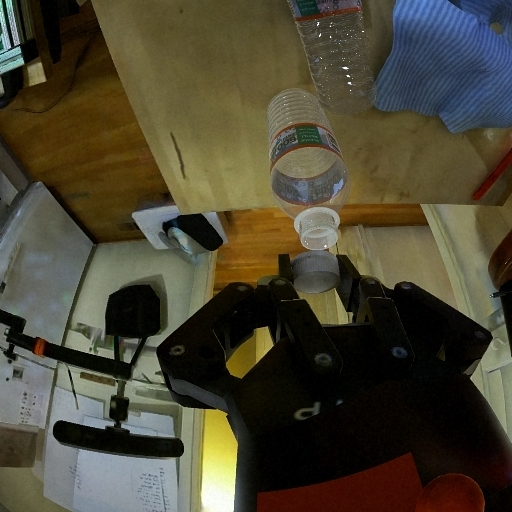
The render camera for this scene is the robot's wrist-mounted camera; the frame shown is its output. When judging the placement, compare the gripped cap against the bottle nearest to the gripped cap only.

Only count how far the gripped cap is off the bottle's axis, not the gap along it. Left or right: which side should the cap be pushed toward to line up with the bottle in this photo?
right
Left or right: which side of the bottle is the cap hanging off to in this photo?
left
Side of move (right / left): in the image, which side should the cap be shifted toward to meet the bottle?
Right
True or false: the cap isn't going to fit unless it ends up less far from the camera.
True
